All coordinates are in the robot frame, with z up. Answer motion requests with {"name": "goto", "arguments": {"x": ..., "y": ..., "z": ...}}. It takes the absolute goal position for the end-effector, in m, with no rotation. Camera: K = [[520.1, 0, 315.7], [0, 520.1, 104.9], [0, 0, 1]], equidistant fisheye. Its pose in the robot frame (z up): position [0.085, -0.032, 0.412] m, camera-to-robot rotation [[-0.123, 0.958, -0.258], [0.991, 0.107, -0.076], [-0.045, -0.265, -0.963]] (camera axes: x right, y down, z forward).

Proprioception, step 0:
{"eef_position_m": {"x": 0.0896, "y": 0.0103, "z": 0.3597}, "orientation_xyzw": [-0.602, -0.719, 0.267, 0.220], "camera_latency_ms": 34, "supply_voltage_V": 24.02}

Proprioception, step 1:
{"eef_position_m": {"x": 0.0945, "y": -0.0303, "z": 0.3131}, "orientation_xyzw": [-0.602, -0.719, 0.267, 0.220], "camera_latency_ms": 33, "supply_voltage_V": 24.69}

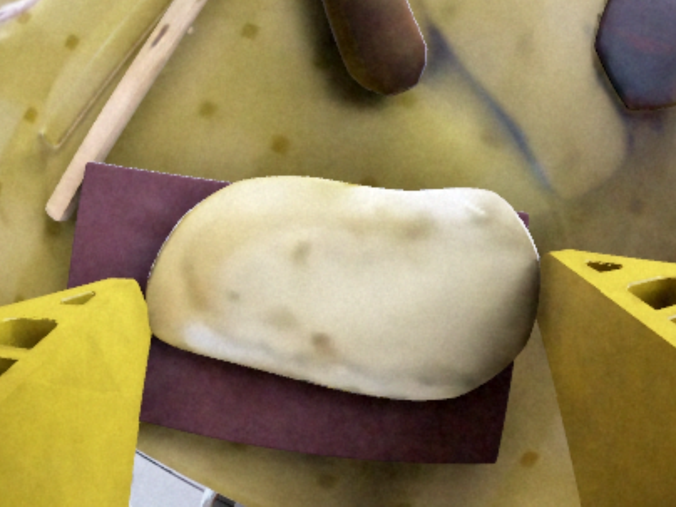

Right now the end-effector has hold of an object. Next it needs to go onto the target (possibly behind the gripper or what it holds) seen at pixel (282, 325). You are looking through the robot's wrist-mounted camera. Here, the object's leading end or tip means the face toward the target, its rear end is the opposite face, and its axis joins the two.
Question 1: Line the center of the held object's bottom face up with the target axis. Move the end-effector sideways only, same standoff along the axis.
{"name": "goto", "arguments": {"x": 0.1040, "y": -0.0416, "z": 0.3131}}
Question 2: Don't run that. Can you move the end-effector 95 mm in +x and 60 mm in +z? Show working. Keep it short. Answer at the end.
Now at {"x": 0.0945, "y": -0.0303, "z": 0.3131}
Move by {"x": 0.0950, "y": 0.0000, "z": 0.0600}
x: 0.0945 + 0.0950 = 0.1895
y: -0.0303 + 0.0000 = -0.0303
z: 0.3131 + 0.0600 = 0.3731
Answer: {"name": "goto", "arguments": {"x": 0.1895, "y": -0.0303, "z": 0.3731}}
